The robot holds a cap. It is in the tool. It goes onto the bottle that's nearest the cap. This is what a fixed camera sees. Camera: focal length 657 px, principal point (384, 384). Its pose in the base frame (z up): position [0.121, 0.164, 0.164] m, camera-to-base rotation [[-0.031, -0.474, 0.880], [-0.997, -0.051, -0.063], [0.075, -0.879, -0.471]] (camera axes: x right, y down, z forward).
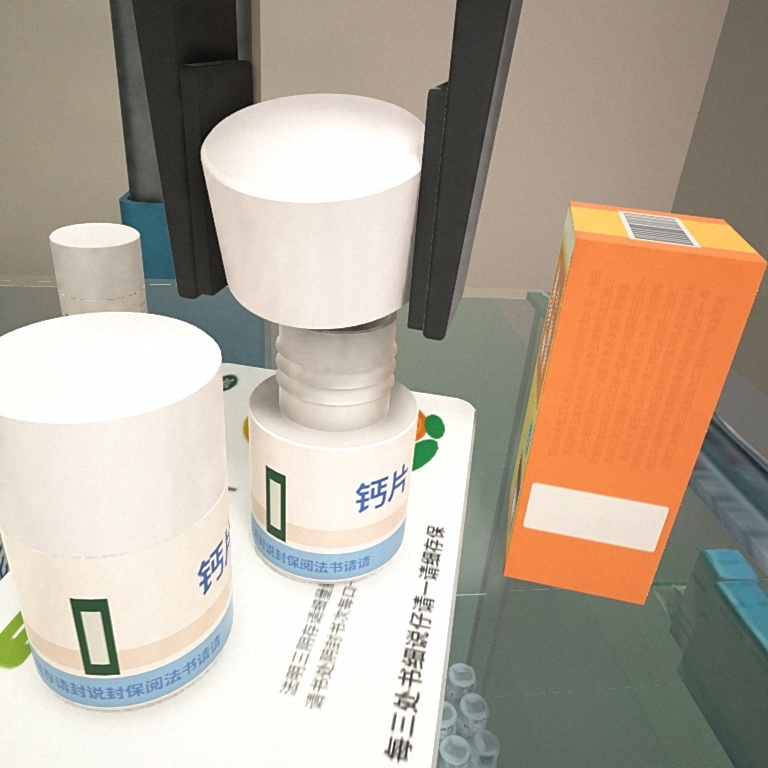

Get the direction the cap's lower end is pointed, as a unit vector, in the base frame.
[0.29, -0.09, -0.95]
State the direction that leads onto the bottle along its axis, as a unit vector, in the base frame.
[0.00, 0.00, -1.00]
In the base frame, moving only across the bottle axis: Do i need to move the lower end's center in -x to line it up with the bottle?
no
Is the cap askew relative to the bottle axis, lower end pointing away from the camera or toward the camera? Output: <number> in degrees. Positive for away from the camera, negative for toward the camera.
17
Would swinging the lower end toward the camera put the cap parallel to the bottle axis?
yes
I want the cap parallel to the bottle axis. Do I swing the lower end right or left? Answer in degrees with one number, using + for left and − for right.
5
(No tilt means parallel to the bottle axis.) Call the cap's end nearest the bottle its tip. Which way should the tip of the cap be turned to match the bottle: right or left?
Left
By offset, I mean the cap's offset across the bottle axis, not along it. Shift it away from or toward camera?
Away
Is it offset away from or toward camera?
Toward
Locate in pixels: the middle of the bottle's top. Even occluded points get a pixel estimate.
(338, 309)
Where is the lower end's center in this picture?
(328, 265)
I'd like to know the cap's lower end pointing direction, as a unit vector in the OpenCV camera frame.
[0.00, 0.71, 0.71]
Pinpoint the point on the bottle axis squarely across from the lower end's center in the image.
(341, 254)
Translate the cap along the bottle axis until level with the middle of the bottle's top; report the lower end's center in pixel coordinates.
(325, 322)
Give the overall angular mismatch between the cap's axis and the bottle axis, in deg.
18°
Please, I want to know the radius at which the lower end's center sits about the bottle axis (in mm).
8 mm
